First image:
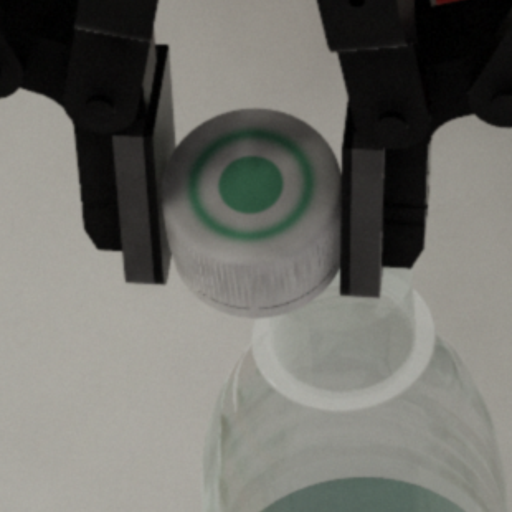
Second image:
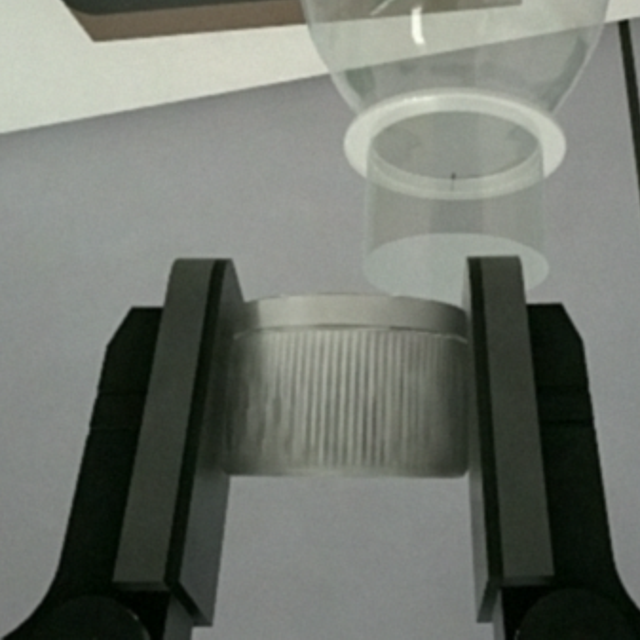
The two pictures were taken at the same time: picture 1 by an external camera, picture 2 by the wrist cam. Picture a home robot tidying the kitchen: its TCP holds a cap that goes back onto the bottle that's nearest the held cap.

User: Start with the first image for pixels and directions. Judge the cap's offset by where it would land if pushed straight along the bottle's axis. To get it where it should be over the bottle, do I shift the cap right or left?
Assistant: right

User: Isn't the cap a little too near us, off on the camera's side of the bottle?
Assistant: No

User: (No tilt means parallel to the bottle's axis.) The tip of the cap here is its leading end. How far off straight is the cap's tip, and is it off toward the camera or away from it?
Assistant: 10°, away from the camera

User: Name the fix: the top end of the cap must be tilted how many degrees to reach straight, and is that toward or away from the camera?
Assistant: 10 degrees away from the camera

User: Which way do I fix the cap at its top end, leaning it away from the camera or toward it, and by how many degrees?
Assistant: Away from the camera, 10°
